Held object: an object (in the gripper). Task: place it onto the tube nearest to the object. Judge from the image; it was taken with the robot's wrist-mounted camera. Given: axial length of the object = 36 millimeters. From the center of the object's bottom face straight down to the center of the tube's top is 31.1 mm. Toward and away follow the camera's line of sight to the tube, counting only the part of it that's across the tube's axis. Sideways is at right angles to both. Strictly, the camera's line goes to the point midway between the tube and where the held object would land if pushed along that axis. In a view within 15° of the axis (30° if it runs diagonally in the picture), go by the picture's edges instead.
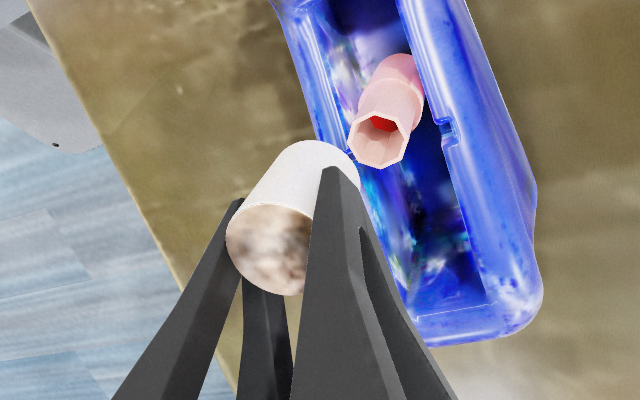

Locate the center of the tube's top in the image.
(377, 140)
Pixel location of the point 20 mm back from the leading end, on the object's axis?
(297, 216)
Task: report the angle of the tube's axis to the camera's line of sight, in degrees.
23
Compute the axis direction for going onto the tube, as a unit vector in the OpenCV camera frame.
[0.24, -0.47, 0.85]
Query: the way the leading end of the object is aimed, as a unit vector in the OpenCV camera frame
[0.24, -0.48, 0.84]
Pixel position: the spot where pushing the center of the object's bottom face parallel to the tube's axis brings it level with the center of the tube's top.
(338, 141)
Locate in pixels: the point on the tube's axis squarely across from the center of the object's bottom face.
(361, 181)
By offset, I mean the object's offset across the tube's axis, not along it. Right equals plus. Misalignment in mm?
-11.6 mm
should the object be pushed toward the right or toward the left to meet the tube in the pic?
toward the right
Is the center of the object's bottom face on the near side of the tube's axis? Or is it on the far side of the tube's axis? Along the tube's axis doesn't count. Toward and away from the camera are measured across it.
far side
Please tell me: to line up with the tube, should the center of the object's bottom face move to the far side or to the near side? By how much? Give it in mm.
6.3 mm to the near side
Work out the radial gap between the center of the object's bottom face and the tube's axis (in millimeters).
13.2
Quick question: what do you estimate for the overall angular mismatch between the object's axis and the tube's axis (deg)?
1
